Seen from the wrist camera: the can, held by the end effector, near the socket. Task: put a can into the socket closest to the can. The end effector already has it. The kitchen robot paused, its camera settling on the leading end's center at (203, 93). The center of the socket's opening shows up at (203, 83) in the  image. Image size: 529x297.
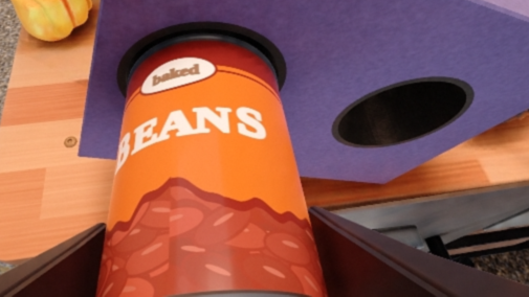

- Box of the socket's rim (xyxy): [125, 28, 278, 122]
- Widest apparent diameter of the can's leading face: 150 px
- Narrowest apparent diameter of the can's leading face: 106 px
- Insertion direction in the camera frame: [-0.08, -0.84, 0.54]
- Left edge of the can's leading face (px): (128, 96)
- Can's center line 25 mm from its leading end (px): (206, 162)
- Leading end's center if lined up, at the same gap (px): (203, 93)
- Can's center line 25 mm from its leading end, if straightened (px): (207, 170)
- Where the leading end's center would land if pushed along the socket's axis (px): (202, 82)
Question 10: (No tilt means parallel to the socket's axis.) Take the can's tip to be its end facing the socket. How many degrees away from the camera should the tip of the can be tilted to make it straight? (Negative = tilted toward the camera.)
-9.3°
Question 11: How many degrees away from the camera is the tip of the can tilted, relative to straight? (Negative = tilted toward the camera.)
9.3°
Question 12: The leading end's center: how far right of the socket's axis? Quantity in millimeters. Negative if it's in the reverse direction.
-0.2
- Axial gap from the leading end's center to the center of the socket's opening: 4.0 mm
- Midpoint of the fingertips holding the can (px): (208, 228)
